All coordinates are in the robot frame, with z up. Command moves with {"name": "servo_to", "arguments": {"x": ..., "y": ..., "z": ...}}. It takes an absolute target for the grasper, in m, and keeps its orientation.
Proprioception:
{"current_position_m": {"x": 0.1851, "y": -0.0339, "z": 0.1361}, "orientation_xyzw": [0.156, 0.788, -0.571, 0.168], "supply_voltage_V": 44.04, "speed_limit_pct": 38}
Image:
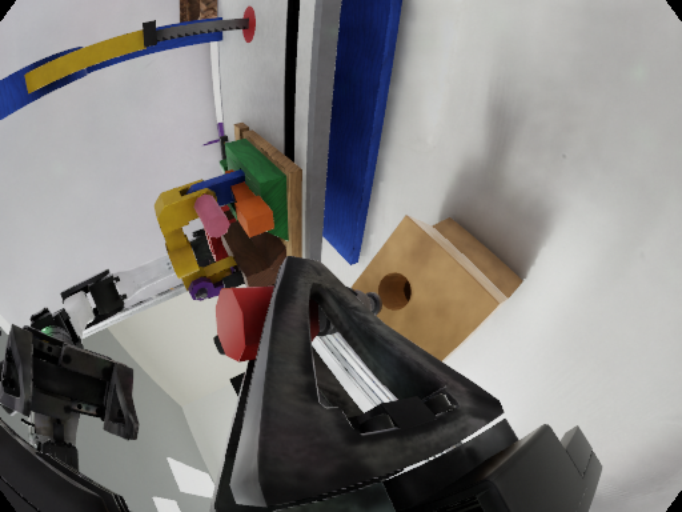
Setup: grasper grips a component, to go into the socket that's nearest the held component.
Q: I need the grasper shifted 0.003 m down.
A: {"name": "servo_to", "arguments": {"x": 0.1851, "y": -0.0339, "z": 0.1331}}
